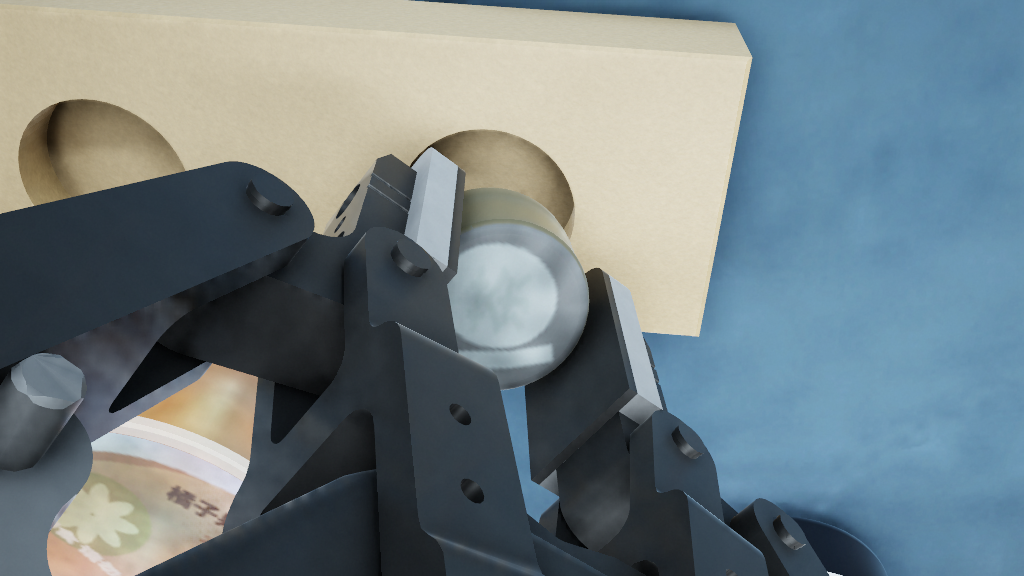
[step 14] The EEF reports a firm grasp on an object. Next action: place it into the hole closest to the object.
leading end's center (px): (486, 272)
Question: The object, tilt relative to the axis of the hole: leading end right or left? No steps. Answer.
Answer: left
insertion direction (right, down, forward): [0.08, -0.52, 0.85]
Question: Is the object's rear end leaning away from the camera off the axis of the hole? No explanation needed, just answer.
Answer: no
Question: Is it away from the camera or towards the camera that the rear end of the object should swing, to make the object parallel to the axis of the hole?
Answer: away
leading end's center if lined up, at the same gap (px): (473, 268)
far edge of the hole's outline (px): (470, 286)
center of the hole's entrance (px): (485, 213)
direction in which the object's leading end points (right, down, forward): [-0.16, -0.36, 0.92]
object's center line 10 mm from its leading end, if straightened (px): (479, 302)
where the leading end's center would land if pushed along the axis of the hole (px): (497, 216)
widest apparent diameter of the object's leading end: 175 px
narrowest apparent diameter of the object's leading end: 162 px
